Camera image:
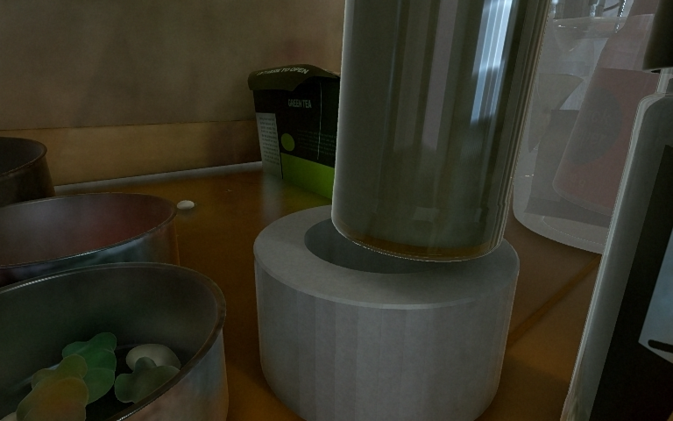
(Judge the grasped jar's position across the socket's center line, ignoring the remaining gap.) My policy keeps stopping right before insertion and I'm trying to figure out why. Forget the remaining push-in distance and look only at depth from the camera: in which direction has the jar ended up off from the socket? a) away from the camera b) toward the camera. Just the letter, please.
b
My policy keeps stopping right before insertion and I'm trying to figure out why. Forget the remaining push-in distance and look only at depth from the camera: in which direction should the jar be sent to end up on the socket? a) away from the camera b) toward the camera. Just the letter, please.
a
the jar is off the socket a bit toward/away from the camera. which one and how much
toward, 4.5 mm
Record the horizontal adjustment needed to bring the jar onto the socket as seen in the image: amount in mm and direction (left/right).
8.3 mm left
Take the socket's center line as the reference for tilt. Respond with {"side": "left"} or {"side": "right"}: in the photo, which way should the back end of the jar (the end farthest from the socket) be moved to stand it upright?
{"side": "left"}
